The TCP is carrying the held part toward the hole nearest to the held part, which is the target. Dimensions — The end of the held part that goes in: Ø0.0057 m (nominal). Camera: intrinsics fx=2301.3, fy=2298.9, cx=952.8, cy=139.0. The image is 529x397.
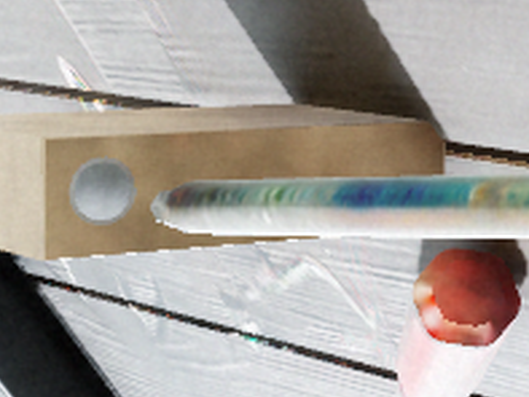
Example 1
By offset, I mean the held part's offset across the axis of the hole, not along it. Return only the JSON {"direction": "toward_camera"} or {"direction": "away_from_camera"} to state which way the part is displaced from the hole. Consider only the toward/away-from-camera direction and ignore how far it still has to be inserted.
{"direction": "away_from_camera"}

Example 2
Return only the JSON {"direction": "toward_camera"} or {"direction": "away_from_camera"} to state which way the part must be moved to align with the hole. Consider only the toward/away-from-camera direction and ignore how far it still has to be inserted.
{"direction": "toward_camera"}

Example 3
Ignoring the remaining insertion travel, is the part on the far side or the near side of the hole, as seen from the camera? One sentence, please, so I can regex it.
It is on the far side.

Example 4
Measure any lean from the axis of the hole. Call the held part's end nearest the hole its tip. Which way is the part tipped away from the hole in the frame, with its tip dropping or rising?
dropping

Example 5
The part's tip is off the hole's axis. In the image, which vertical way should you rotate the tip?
Up

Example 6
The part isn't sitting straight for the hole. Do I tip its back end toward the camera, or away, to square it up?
Away
